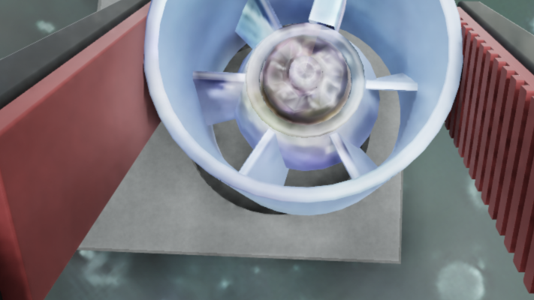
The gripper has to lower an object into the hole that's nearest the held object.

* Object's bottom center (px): [306, 112]
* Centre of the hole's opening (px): [278, 120]
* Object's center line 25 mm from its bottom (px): [305, 87]
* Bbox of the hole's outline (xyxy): [182, 30, 370, 214]
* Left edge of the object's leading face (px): [203, 111]
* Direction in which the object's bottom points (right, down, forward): [-0.02, 0.17, 0.99]
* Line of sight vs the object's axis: 13 deg
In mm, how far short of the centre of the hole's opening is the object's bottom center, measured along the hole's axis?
Can't tell exactly from nearly end-on: about 18 to 38 mm. A side view would settle it.
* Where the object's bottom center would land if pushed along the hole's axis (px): [299, 131]
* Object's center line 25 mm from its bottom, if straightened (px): [315, 89]
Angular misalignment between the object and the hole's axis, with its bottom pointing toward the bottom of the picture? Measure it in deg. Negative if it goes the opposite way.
1
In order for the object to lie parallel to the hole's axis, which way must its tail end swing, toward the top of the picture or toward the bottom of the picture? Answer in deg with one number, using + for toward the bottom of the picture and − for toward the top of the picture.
1
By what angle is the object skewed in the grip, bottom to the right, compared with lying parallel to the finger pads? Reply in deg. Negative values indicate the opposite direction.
0
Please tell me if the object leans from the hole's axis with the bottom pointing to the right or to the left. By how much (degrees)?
5 deg right
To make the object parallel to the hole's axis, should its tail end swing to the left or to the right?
Right
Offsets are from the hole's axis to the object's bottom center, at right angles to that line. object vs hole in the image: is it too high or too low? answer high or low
low
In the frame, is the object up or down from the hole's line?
It's down from the line in the frame.
